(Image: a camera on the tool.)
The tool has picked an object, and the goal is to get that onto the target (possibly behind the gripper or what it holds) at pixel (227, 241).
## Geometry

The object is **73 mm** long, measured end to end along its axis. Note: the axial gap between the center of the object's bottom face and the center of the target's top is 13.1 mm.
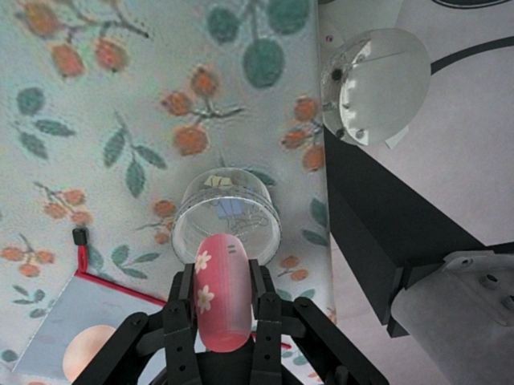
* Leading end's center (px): (220, 246)
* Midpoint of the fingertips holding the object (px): (222, 276)
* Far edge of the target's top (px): (227, 278)
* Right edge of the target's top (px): (281, 240)
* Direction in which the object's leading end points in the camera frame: [-0.16, -0.66, 0.74]
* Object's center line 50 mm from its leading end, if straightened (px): (219, 302)
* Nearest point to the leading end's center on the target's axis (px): (227, 251)
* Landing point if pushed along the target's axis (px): (220, 236)
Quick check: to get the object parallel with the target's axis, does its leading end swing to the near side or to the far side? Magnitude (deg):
Far side, 11 deg
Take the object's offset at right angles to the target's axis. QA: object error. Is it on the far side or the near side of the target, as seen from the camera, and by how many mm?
Near side, 6 mm
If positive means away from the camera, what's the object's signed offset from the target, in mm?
-6 mm
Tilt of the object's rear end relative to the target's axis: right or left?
Right
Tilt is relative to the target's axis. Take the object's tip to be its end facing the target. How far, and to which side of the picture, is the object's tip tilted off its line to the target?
4° to the left
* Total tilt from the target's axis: 11 deg
